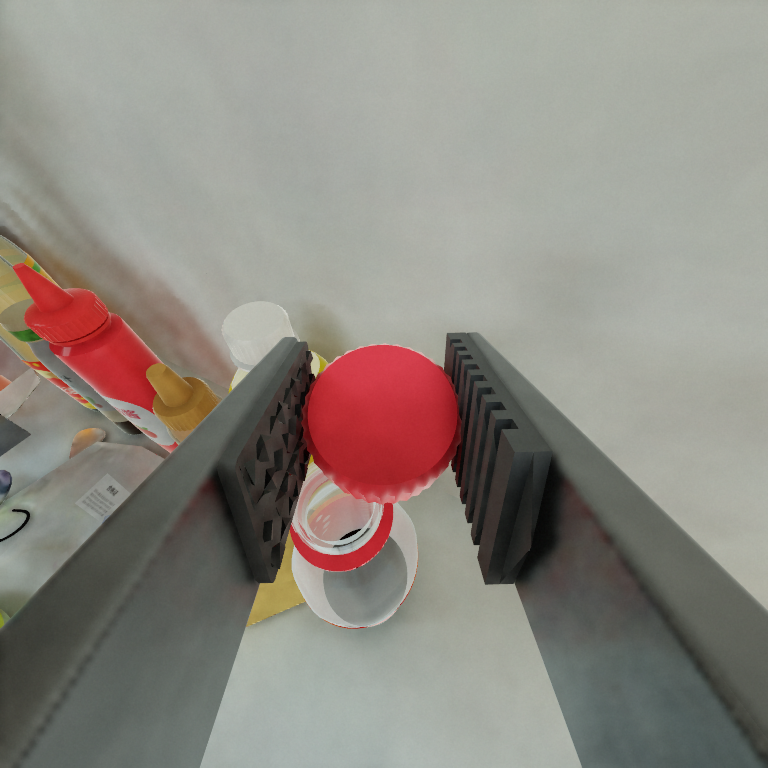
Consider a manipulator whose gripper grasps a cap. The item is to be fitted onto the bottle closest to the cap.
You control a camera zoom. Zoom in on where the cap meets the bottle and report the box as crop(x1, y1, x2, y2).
crop(230, 310, 500, 580)
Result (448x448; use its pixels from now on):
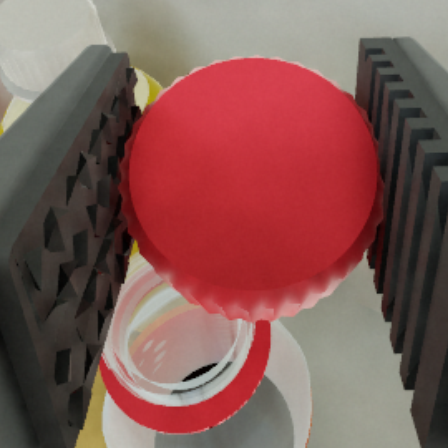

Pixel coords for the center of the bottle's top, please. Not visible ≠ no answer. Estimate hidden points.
(175, 309)

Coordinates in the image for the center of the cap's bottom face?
(254, 205)

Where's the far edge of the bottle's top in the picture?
(166, 239)

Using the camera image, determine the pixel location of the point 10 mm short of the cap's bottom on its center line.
(253, 181)

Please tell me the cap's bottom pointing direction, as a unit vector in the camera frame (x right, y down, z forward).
[0.01, 0.44, 0.90]

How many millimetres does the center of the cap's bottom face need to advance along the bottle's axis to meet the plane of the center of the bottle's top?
22.8 mm

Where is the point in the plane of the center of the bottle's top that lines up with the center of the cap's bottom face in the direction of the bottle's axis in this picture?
(255, 269)

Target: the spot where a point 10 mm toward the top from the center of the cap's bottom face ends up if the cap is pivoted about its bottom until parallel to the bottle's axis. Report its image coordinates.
(254, 166)

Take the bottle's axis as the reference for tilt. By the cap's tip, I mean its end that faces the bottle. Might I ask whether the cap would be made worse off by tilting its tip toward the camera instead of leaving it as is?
No

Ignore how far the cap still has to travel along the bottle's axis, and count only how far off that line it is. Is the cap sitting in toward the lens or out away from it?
out

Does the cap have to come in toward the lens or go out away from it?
in
